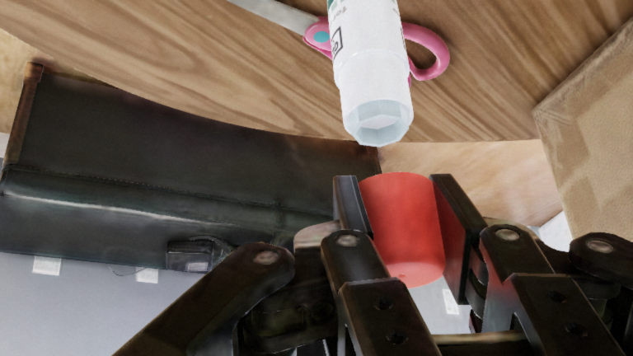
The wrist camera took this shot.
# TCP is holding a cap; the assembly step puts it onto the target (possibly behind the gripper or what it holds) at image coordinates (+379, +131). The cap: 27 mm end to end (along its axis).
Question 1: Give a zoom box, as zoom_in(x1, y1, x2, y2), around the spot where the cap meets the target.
zoom_in(260, 60, 520, 320)
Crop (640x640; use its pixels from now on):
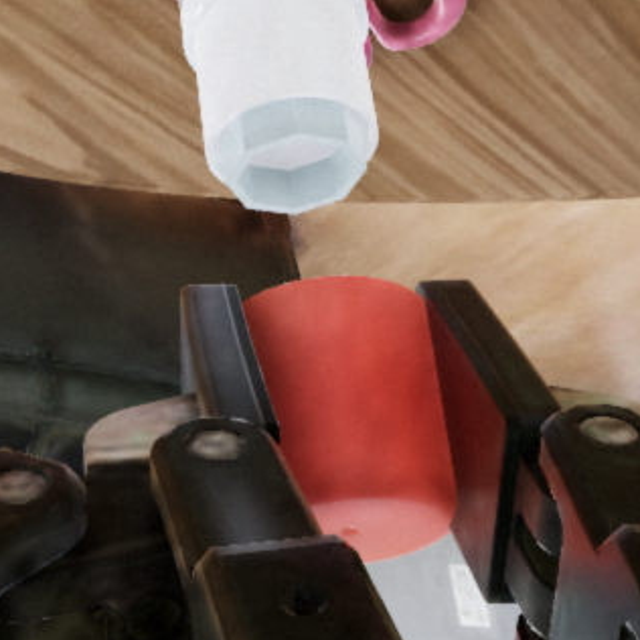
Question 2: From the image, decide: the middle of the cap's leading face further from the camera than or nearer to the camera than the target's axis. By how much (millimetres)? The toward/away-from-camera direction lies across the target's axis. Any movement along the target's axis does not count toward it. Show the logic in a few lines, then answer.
Leading end at (322, 328), target at (295, 175)
Gap along the axis ≈ 24.4 mm
Pushed straight on, it lands at (299, 166)
Its miss has a component of 8.5 px nearer to the camera
Scale that way ≈ 4.26 px/mm
Offset = 8.5 / 4.26 = 2.0 mm
Answer: 2.0 mm nearer
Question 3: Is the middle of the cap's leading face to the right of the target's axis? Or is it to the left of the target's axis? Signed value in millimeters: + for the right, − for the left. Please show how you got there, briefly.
Leading end at (322, 328), target at (295, 175)
Gap along the axis ≈ 24.4 mm
Pushed straight on, it lands at (299, 166)
Its miss has a component of 5.1 px to the right
Scale that way ≈ 7.57 px/mm
Offset = 5.1 / 7.57 = 0.7 mm
Answer: +0.7
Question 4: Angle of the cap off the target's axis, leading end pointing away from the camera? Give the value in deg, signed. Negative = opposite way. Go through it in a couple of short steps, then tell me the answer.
If it were straight, the cap would be seen about 62° from end-on
It's seen about 62° from end-on
Its tail end leans 62 - 62 = 0°
Answer: 0
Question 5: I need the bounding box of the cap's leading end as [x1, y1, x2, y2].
[216, 274, 429, 376]
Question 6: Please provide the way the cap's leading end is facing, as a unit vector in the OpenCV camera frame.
[-0.05, -0.87, 0.50]
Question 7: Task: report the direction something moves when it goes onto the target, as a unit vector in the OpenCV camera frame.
[-0.06, -0.86, 0.50]
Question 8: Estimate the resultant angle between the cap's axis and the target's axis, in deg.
1
